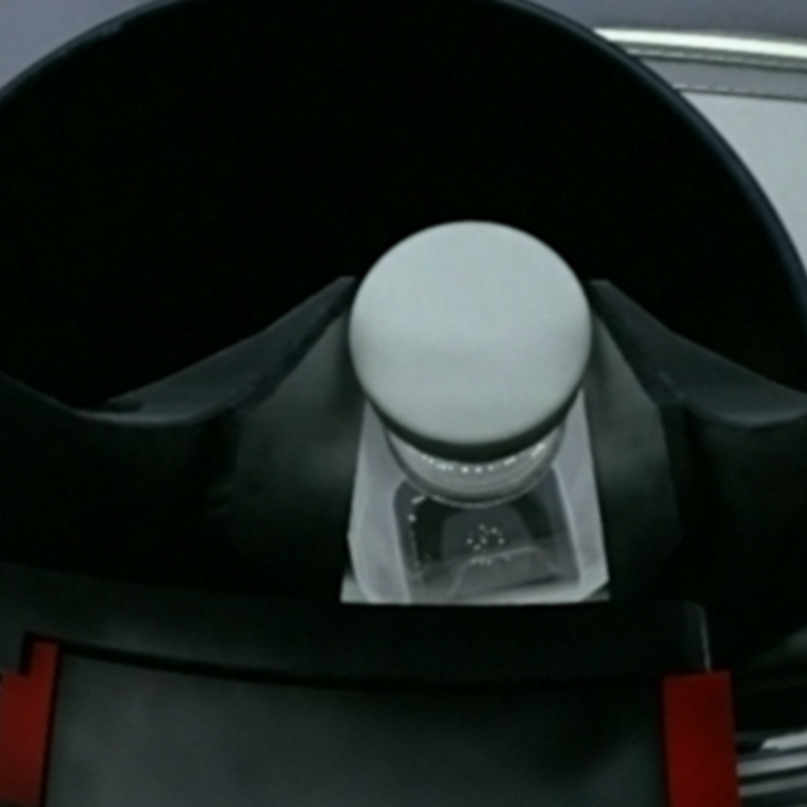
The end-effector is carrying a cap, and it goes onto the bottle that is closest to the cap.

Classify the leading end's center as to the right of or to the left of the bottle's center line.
Right

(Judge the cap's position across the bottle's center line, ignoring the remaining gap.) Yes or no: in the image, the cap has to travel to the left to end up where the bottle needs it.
Yes

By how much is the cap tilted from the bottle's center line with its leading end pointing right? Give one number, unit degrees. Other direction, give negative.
0

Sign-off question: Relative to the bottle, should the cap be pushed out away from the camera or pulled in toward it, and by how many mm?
Out away from the camera, 1.6 mm
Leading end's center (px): (471, 353)
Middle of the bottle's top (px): (470, 389)
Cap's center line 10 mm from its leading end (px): (470, 330)
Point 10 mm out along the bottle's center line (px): (468, 372)
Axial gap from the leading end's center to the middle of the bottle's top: 23.6 mm
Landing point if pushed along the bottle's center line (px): (475, 396)
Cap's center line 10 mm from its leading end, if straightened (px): (470, 330)
